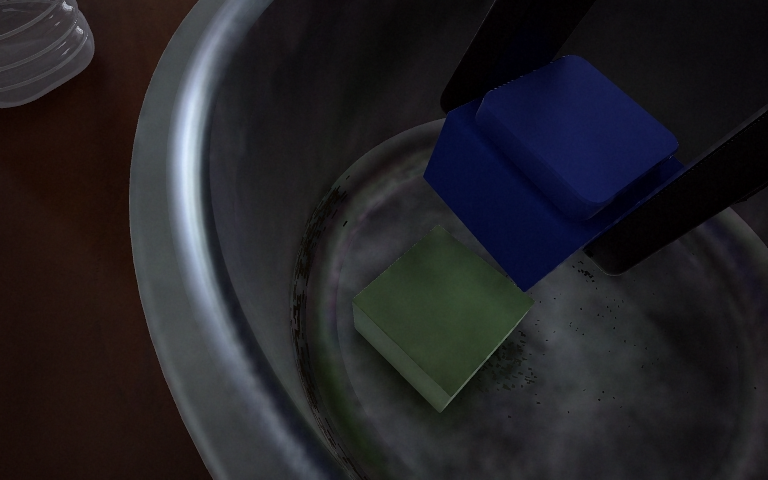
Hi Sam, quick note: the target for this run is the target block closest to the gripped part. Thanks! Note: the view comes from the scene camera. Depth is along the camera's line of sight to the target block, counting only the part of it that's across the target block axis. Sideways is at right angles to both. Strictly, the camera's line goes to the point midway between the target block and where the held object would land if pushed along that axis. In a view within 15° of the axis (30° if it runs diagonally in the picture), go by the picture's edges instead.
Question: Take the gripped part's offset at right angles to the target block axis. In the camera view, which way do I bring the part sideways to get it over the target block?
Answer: To the left
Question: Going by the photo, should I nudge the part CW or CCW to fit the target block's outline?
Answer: Nudge it 7.8° CCW.
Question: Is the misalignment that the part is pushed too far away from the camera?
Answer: Yes
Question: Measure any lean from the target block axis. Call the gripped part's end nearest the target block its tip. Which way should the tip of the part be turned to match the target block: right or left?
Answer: Right
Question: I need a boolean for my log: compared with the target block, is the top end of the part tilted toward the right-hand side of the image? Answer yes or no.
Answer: yes
